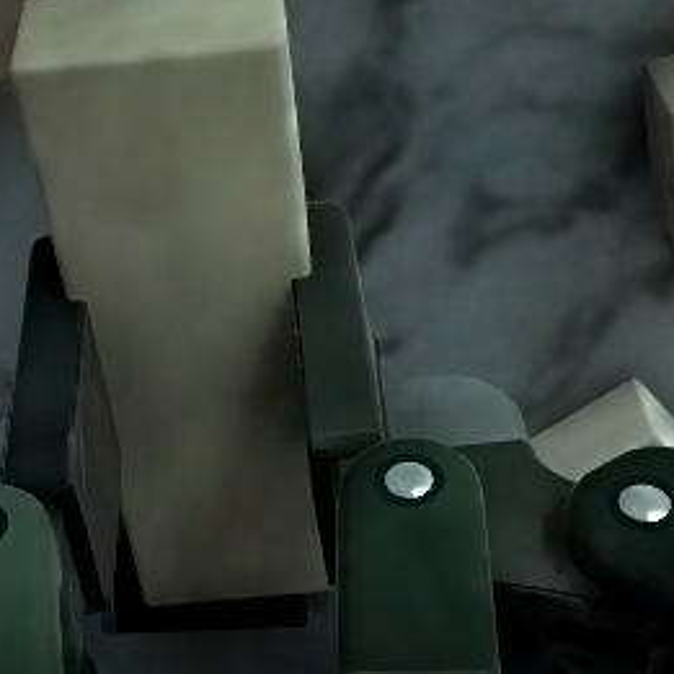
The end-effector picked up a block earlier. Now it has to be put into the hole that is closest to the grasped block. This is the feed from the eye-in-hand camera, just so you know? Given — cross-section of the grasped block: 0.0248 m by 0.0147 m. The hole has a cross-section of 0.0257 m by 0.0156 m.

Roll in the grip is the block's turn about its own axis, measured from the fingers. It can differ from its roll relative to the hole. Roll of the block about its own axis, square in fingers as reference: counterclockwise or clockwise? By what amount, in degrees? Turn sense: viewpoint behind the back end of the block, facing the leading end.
clockwise, 1°
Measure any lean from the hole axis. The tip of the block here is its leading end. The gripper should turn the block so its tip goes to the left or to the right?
So the tip goes to the left.
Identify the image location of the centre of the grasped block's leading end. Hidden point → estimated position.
(244, 555)
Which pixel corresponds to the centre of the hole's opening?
(204, 581)
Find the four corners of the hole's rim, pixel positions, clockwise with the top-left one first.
(106, 539), (300, 532), (308, 626), (100, 634)
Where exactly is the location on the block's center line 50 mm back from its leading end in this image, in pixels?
(188, 238)
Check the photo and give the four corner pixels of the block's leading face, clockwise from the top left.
(149, 520), (338, 503), (346, 592), (145, 610)
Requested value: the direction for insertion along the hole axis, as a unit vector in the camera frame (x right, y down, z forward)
[0.01, 0.78, 0.63]
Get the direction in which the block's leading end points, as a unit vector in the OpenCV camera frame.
[0.11, 0.76, 0.64]
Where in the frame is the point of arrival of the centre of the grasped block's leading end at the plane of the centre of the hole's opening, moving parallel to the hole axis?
(245, 576)
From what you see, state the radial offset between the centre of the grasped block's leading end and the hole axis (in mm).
5 mm
